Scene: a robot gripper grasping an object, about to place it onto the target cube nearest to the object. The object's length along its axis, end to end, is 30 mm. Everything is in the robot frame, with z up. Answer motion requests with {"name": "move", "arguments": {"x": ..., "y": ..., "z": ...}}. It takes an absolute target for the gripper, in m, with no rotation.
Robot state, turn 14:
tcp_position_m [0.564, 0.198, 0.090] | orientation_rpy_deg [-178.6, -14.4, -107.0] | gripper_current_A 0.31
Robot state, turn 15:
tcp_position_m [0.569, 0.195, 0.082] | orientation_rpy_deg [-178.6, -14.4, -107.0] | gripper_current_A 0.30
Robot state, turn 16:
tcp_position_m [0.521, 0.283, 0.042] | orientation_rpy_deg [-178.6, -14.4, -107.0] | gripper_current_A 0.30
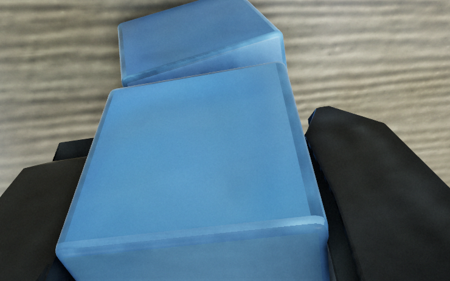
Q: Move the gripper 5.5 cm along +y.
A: {"name": "move", "arguments": {"x": 0.521, "y": 0.338, "z": 0.042}}

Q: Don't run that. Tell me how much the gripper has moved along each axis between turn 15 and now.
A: [-0.048, 0.088, -0.040]
